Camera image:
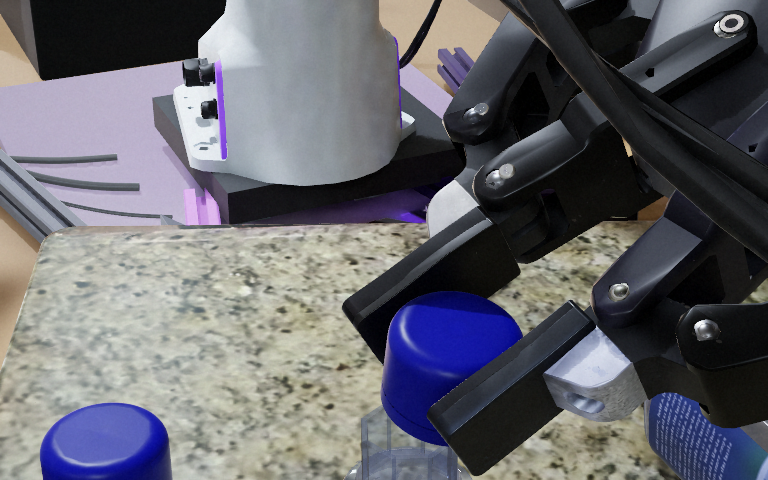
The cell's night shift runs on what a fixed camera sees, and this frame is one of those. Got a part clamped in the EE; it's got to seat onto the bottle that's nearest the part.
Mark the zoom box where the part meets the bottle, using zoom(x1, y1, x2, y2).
zoom(290, 170, 600, 480)
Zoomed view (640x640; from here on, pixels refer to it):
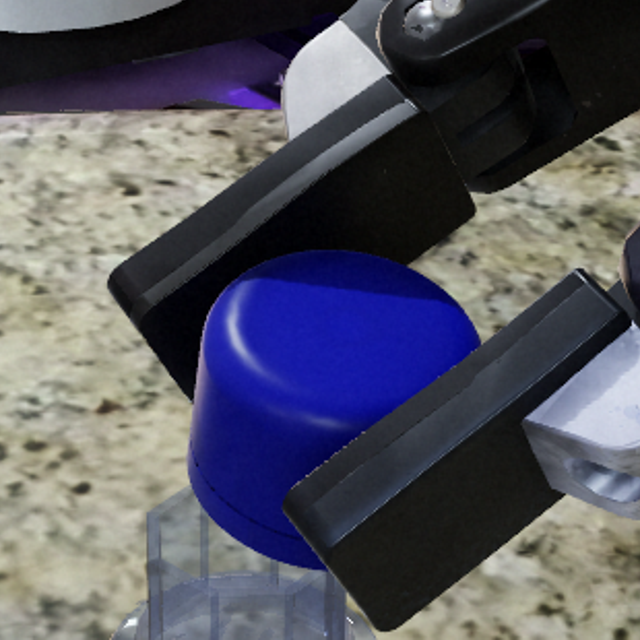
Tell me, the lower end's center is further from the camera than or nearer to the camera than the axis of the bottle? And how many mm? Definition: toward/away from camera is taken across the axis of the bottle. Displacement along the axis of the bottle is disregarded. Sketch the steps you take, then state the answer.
Lower end at [323, 472], bottle at [246, 532]
Gap along the axis ≈ 17.7 mm
Pushed straight on, it lands at [318, 603]
Its miss has a component of 68.3 px nearer to the camera
Scale that way ≈ 5.61 px/mm
Offset = 68.3 / 5.61 = 12.2 mm
So: Nearer, 12.2 mm
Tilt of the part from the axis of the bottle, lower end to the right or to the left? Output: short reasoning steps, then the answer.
Lower end at [323, 472]
20 mm back along its center line: [347, 331]
If it were straight, that would be at [329, 313]
The difference has a component of 18.8 px to the right
At about 9.82 px/mm, that's 18.8 / 9.82 = 1.9 mm
Its back end leans asin(1.9 / 20) = 5° that way, so its lower end points to the left
So: Left
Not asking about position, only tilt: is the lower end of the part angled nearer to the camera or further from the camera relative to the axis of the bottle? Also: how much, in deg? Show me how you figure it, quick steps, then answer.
If it were straight, the part would be seen about 54° from end-on
It's seen about 46° from end-on
Its back end leans 54 - 46 = 8° nearer to the camera, so its lower end points further from the camera
So: Further, 8°
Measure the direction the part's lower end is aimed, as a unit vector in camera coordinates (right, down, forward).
[-0.10, 0.79, 0.61]
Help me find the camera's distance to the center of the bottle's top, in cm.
30.4 cm
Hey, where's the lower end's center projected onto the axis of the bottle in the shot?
[248, 404]
